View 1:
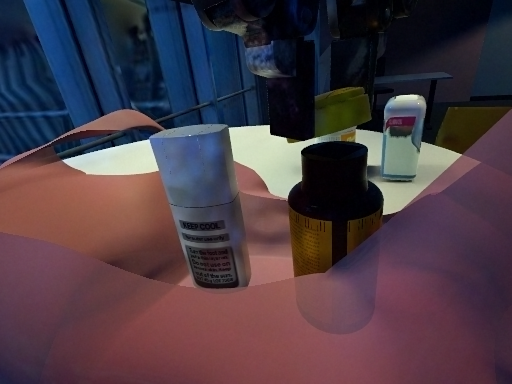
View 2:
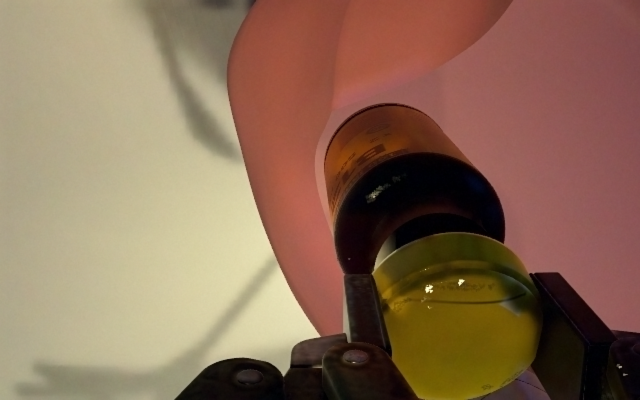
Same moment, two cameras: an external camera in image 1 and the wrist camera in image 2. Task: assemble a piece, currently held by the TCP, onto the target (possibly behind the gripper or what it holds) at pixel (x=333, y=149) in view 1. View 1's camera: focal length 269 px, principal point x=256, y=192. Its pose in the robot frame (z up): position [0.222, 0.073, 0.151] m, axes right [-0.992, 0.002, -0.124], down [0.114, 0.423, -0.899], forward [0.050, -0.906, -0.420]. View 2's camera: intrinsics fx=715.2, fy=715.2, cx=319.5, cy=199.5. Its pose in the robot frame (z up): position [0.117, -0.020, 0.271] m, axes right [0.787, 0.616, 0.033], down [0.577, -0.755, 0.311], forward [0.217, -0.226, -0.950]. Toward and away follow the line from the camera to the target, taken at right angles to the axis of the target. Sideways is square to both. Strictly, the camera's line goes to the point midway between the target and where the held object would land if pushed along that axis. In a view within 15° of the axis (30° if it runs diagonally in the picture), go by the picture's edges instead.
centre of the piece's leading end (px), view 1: x=327, y=131
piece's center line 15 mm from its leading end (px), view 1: x=320, y=100
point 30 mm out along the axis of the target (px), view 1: x=333, y=85
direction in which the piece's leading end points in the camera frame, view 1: [0.29, 0.93, 0.21]
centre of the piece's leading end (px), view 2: x=445, y=299
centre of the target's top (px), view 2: x=437, y=272
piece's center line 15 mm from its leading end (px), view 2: x=458, y=345
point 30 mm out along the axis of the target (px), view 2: x=464, y=331
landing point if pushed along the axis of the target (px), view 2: x=438, y=283
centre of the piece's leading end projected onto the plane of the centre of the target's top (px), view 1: x=327, y=149

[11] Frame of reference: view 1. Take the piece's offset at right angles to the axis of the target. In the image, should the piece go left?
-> No

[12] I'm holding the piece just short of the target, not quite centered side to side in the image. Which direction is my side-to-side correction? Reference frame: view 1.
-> Rightward.

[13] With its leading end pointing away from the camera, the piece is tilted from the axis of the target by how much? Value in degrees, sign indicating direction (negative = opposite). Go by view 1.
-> -9

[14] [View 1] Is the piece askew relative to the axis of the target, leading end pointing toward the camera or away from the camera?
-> toward

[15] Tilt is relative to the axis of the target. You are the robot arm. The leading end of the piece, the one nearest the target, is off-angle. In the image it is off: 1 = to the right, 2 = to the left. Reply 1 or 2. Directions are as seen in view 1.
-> 1

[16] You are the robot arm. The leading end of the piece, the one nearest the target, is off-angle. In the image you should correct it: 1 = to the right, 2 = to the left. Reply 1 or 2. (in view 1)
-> 2

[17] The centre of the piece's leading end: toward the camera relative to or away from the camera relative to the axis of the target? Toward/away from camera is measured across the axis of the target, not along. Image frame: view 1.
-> away

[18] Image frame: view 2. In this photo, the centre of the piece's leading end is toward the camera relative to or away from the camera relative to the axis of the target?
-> away

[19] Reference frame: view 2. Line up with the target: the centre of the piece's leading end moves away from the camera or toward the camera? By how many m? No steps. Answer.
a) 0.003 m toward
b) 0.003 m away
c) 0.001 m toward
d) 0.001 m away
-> a
